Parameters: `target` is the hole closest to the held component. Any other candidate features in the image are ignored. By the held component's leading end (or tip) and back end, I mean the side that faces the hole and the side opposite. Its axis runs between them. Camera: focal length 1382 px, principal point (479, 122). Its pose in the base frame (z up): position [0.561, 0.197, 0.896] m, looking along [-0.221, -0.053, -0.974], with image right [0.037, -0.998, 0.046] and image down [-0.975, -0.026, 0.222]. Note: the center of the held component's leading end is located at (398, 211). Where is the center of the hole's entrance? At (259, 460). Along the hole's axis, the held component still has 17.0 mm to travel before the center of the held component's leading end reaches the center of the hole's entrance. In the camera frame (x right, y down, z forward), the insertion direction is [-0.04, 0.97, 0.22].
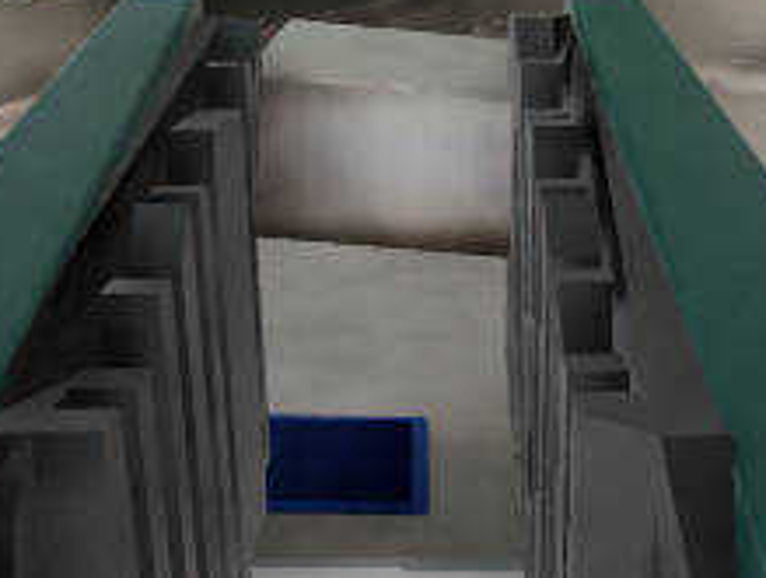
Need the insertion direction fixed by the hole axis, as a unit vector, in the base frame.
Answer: [-1.00, 0.00, 0.00]
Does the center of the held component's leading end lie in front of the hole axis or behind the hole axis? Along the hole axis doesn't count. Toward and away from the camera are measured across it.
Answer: In front
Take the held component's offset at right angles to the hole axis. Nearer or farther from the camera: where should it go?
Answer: farther
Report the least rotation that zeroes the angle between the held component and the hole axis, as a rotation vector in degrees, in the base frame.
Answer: [0, 8, -1]
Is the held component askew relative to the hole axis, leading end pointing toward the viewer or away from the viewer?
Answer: Away
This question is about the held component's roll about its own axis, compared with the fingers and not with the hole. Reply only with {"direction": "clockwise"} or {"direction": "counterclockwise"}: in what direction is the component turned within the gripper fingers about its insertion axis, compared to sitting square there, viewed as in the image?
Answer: {"direction": "clockwise"}
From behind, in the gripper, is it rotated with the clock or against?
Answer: with
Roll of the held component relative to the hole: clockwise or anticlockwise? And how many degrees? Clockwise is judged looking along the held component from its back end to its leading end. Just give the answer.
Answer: 9° clockwise
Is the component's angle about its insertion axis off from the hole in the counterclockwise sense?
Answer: No.
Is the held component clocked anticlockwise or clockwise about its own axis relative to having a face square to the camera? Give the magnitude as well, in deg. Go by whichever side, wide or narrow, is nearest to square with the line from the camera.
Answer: 10° clockwise
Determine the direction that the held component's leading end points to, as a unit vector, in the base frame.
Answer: [-0.99, -0.01, -0.14]
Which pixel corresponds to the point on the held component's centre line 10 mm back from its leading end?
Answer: (400, 57)
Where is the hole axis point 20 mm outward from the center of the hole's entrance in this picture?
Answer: (260, 159)
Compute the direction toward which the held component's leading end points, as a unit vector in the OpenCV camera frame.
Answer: [-0.03, 0.93, 0.36]
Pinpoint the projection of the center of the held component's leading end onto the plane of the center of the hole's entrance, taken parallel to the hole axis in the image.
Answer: (391, 466)
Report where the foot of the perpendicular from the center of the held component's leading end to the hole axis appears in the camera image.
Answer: (260, 206)
